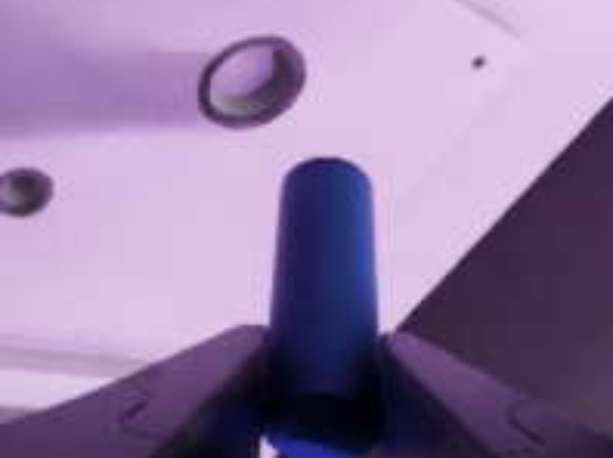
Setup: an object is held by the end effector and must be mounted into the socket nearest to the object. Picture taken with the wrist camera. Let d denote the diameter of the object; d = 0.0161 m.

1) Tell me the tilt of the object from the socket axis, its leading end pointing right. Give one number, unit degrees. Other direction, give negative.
18

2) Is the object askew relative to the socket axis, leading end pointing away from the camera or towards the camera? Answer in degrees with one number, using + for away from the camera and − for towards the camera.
15

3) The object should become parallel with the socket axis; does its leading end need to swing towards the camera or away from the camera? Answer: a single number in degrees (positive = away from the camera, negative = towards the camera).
-15

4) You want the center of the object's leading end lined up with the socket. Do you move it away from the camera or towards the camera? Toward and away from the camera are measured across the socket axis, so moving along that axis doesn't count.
Towards

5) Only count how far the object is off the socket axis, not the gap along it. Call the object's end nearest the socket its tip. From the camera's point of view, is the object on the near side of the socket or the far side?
The far side.

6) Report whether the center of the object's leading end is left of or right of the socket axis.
Right

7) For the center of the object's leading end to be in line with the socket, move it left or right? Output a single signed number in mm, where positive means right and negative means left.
-2.6

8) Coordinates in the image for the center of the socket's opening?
[252, 83]

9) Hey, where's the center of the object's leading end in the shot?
[326, 192]

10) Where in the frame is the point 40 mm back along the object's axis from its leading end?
[322, 376]

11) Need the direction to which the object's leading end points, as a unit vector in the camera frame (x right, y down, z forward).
[-0.04, -0.72, 0.69]

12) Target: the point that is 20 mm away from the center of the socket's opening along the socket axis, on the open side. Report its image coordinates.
[286, 150]

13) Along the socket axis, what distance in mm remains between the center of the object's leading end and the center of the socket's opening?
29.4 mm

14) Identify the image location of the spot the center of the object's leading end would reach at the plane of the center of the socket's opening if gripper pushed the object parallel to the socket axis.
[272, 91]

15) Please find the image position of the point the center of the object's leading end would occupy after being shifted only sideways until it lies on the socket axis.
[305, 186]

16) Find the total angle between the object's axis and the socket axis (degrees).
23 degrees
